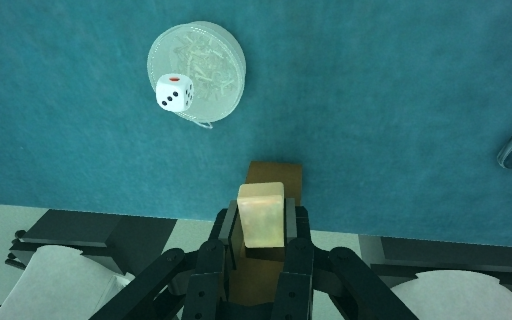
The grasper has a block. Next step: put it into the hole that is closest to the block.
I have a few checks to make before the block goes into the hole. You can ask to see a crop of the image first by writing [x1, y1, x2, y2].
[220, 180, 330, 290]
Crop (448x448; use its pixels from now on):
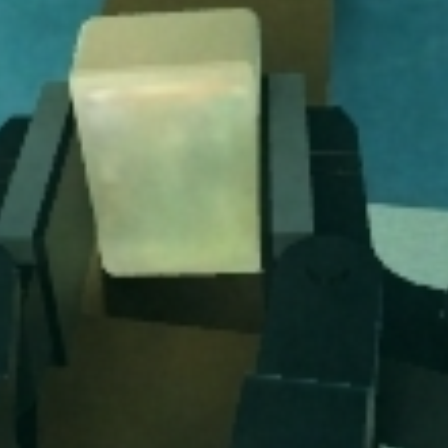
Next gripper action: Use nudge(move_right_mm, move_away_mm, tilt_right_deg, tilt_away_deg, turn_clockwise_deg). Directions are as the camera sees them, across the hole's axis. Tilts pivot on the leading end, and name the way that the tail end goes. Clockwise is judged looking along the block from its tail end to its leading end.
nudge(-1.6, -4.6, 5, -4, 4)
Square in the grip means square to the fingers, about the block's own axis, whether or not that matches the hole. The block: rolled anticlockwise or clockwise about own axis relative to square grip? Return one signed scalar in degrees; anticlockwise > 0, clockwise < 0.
0
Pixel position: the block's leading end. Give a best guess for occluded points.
[186, 245]
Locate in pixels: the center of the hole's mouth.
[177, 278]
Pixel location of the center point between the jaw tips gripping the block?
[176, 153]
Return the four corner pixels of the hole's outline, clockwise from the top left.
[97, 226], [271, 245], [264, 336], [78, 313]
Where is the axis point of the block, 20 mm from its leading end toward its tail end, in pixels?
[175, 155]
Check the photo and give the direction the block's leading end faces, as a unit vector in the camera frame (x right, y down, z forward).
[0.11, 0.83, 0.54]
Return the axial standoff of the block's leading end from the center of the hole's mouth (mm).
2.4
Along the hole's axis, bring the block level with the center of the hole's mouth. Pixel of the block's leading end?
[186, 254]
